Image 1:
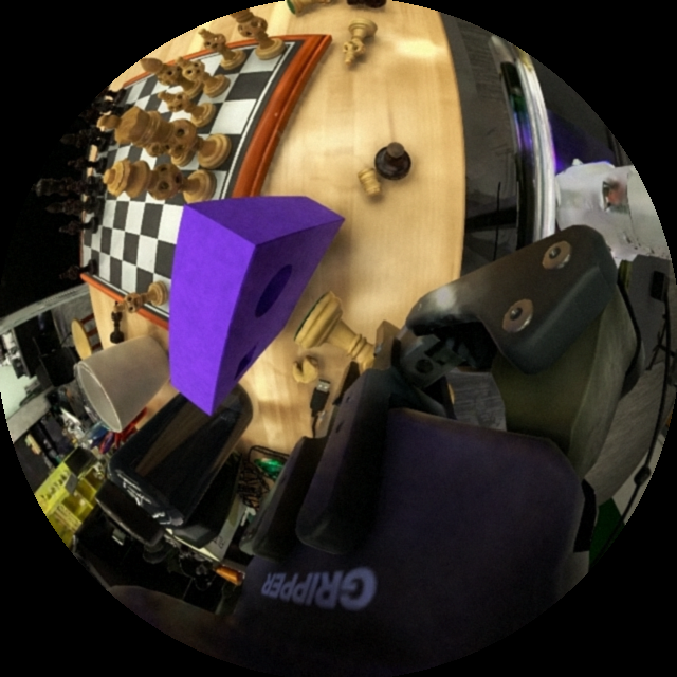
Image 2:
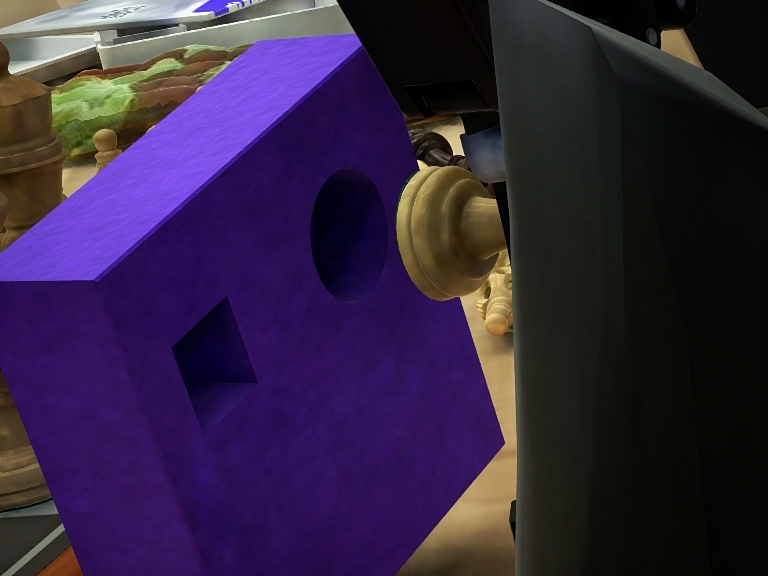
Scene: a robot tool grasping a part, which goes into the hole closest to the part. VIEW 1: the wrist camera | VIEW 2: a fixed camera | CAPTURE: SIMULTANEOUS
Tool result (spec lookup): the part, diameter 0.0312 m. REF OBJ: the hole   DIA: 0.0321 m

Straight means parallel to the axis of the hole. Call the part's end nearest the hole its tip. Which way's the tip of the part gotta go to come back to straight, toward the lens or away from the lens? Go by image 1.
Toward

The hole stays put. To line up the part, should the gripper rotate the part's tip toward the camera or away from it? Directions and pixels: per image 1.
Rotate the tip 5° toward the camera.

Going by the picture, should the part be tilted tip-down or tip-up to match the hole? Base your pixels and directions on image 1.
tip-down
